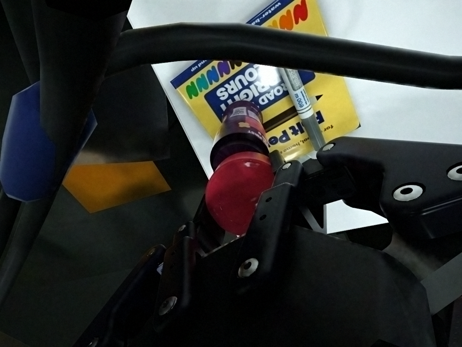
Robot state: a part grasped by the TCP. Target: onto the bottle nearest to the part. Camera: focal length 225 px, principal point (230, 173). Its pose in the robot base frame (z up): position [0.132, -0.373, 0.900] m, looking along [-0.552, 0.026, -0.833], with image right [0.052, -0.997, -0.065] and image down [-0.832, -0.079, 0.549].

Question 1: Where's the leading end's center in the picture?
(248, 188)

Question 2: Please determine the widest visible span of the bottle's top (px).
54

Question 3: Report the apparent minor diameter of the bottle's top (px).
46

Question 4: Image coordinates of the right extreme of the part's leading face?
(286, 190)

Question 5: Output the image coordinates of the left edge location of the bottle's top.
(212, 167)

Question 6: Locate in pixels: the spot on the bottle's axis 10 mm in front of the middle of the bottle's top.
(238, 175)

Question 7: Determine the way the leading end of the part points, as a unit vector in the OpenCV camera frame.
[0.12, -0.28, 0.95]

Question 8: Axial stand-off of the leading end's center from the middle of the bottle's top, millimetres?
29 mm

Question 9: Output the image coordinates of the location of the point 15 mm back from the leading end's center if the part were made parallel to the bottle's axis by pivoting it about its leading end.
(248, 203)

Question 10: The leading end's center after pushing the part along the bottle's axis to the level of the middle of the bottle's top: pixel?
(248, 165)

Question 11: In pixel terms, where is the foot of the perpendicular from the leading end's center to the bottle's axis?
(237, 191)

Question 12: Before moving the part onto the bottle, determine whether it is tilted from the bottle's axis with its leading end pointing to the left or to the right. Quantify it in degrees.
4 degrees right

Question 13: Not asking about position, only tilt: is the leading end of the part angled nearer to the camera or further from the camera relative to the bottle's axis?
Further

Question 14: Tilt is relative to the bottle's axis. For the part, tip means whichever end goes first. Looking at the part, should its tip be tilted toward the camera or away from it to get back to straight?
toward

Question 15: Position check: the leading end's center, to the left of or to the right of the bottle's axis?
Right

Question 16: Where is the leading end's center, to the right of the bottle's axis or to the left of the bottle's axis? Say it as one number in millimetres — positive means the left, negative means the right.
-7

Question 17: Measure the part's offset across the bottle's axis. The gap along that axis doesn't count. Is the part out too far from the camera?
No

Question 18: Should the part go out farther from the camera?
Yes

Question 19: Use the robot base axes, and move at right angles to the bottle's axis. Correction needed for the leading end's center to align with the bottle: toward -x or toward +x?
-x

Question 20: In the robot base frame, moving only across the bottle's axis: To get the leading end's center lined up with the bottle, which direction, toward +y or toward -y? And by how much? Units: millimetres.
7 mm +y

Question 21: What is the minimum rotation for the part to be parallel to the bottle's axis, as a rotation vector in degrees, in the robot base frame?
[4, -17, 0]

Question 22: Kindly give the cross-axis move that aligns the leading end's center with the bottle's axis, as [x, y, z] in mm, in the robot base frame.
[-3.3, 6.7, 0.0]
